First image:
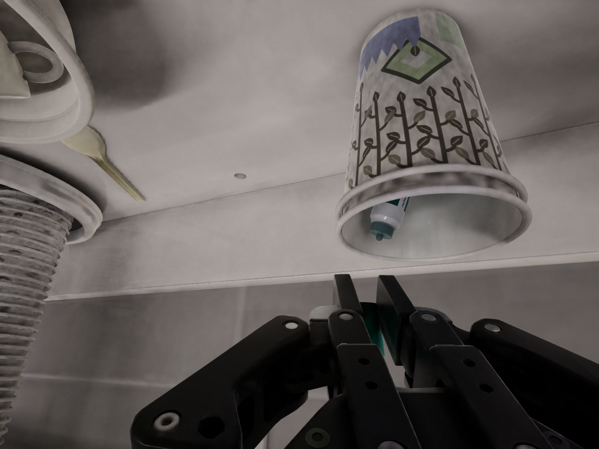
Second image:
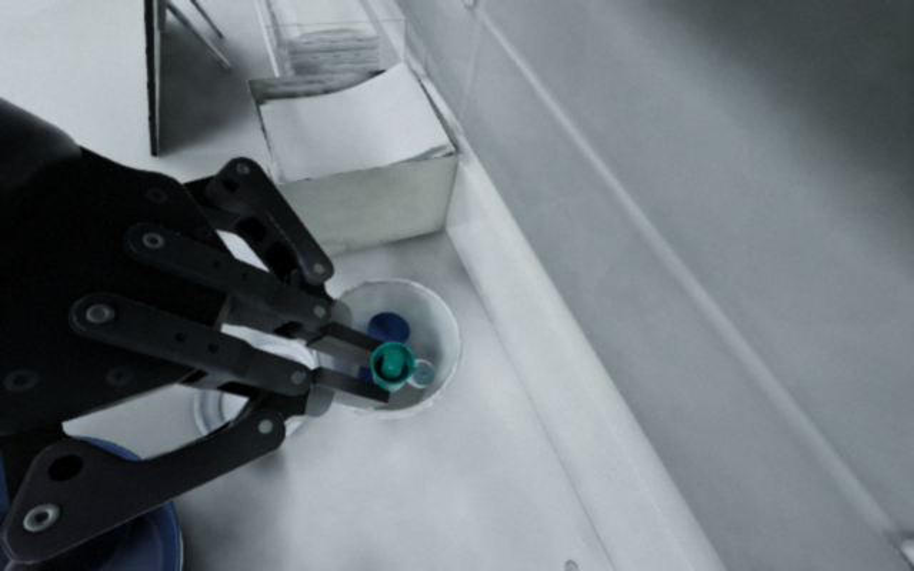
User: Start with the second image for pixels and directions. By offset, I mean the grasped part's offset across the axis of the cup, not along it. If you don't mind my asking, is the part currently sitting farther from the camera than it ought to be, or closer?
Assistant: closer

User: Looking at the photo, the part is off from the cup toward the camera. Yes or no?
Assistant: Yes

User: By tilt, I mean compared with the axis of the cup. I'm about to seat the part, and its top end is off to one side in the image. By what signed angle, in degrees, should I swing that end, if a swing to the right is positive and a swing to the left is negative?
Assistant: -5°

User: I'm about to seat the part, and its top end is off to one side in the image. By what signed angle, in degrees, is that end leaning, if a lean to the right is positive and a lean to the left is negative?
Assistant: 5°

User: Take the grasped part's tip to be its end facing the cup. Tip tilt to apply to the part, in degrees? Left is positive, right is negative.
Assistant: -5°
